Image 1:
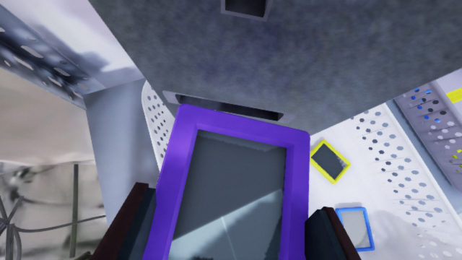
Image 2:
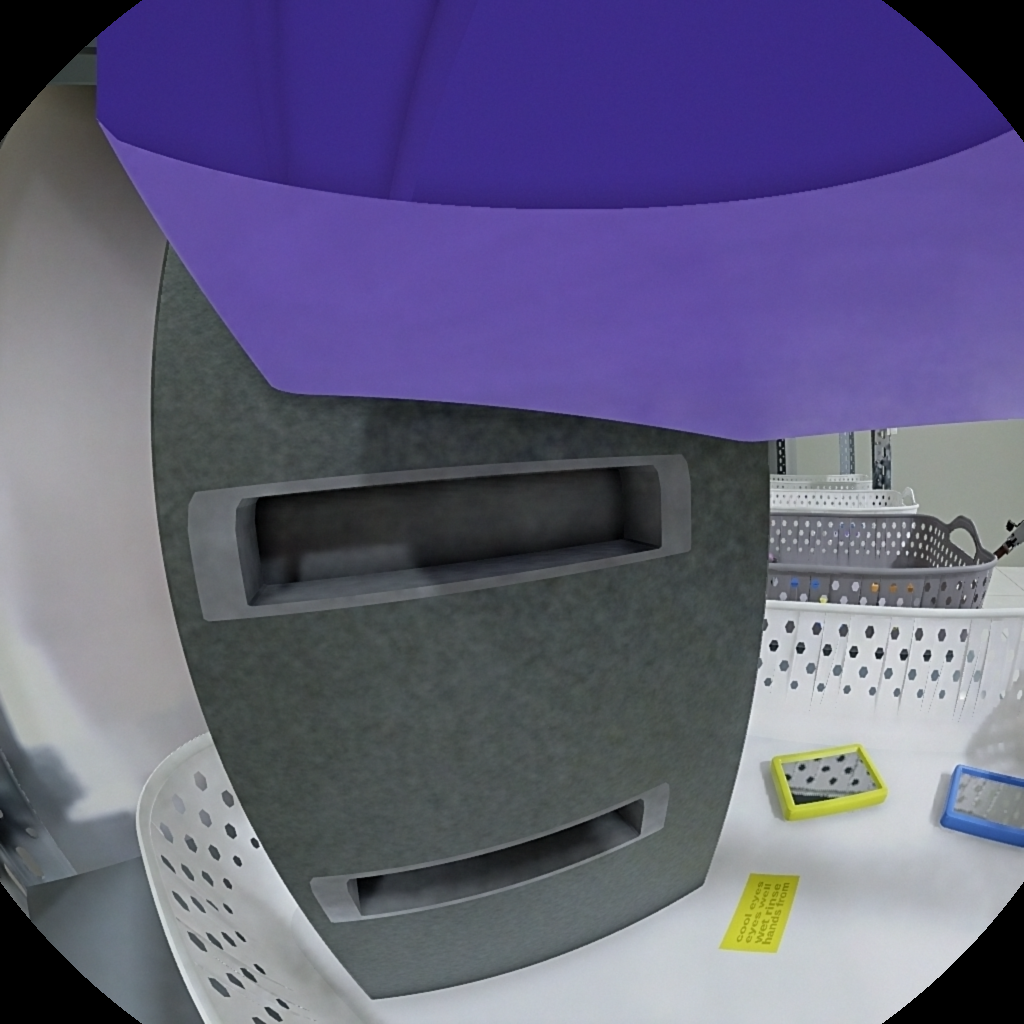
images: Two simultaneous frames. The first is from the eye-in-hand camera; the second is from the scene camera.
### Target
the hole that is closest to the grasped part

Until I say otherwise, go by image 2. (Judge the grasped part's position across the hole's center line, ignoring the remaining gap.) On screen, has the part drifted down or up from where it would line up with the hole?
Up

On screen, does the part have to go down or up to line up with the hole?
Down

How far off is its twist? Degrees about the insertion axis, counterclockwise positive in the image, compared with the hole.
-6.7

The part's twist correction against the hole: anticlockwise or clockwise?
The twist correction is anticlockwise.

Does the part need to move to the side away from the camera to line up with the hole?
No

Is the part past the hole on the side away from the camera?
Yes

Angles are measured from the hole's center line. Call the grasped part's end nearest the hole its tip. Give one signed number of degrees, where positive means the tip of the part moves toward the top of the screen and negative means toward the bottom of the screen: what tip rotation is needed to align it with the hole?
2.9

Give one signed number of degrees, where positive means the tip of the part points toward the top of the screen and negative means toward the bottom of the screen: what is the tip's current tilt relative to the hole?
-2.9

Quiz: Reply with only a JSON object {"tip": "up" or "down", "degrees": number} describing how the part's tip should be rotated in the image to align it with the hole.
{"tip": "up", "degrees": 2.9}
